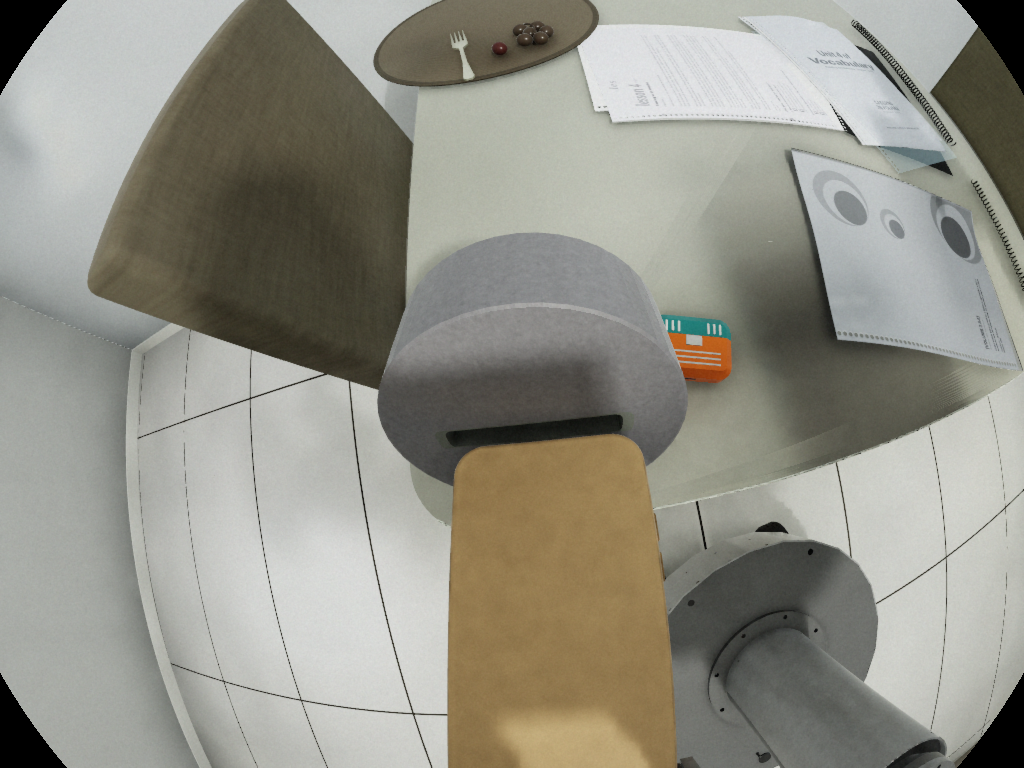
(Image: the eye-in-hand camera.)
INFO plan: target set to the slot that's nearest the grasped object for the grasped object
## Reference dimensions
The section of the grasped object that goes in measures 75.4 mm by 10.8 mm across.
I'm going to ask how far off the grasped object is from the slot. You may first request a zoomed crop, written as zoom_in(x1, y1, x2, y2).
zoom_in(200, 138, 830, 768)
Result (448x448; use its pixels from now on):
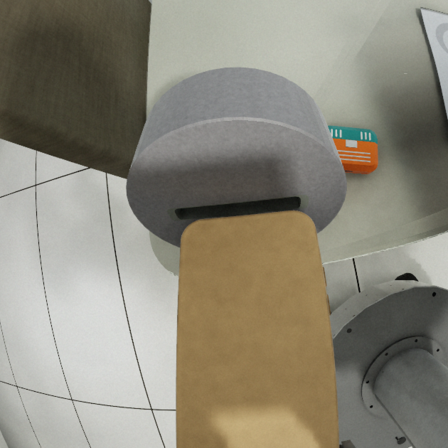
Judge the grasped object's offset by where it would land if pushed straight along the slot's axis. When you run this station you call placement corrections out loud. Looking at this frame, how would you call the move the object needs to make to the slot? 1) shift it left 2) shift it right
1
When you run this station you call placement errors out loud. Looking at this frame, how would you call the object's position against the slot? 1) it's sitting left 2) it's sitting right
2
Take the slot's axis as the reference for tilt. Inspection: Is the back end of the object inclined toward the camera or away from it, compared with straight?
The back end is inclined 6° away from the camera.
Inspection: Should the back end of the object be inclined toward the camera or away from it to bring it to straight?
The back end should be inclined 6° toward the camera.
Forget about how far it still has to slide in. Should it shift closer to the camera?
No
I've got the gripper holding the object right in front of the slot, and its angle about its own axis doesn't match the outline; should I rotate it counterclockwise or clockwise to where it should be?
Rotate it 2° counterclockwise.
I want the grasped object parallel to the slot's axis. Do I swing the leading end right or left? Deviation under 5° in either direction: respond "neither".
neither
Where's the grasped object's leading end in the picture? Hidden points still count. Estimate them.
[246, 217]
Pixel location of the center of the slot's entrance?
[236, 208]
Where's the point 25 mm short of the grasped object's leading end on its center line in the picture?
[249, 258]
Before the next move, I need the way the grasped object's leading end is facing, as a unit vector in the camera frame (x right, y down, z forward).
[-0.02, -0.81, 0.59]
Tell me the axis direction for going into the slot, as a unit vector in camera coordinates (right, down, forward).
[0.02, -0.74, 0.68]
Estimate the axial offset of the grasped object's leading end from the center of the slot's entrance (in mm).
8.2
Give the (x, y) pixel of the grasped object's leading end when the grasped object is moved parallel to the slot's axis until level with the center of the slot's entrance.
[246, 205]
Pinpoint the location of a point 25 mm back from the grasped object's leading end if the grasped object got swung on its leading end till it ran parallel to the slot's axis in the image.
[248, 256]
